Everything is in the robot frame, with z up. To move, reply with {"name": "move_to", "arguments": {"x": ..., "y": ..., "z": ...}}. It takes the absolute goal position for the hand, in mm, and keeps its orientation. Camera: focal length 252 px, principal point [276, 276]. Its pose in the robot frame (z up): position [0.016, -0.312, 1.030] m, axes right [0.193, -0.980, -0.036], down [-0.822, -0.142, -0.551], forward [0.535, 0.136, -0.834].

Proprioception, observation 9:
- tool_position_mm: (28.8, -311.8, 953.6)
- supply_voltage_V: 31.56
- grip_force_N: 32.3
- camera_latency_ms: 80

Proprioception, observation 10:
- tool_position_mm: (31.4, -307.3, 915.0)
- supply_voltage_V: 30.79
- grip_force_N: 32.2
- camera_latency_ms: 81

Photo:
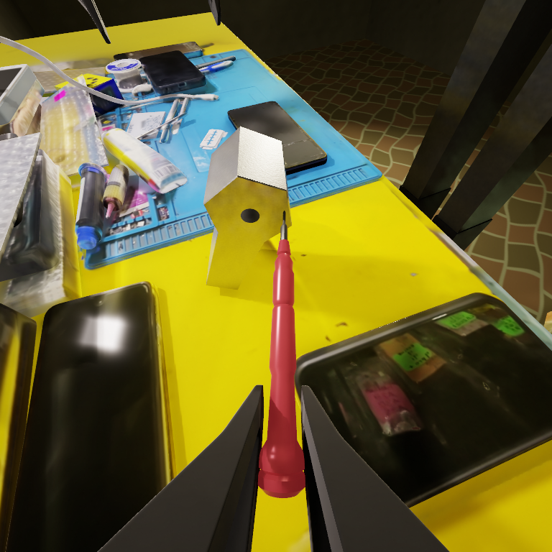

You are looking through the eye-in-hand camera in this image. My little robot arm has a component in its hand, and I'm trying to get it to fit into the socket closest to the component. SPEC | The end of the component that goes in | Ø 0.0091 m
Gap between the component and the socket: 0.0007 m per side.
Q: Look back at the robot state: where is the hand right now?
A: (31.4, -307.3, 915.0)
